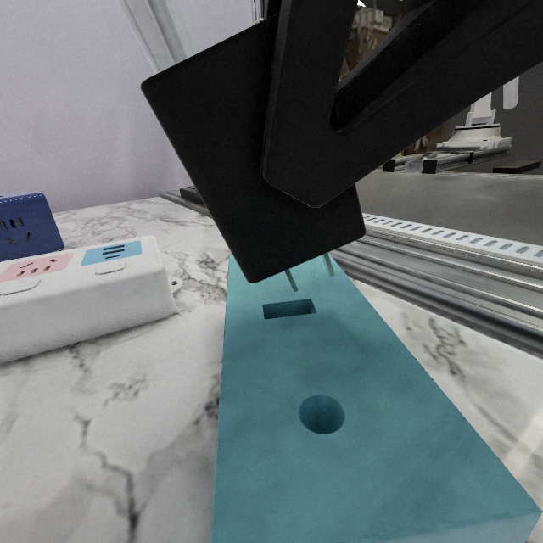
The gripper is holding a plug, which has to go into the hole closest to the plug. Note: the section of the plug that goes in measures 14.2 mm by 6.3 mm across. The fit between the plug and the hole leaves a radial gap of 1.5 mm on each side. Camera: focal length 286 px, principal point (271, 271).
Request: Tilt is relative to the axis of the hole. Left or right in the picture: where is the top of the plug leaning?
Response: Left
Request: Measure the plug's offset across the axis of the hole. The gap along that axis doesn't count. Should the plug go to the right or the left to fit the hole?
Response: It should go to the left.
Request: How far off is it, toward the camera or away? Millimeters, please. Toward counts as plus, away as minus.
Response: -3 mm
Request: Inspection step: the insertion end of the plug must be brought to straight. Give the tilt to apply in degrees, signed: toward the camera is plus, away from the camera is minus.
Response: 11°
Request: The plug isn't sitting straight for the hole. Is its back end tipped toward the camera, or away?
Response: Toward
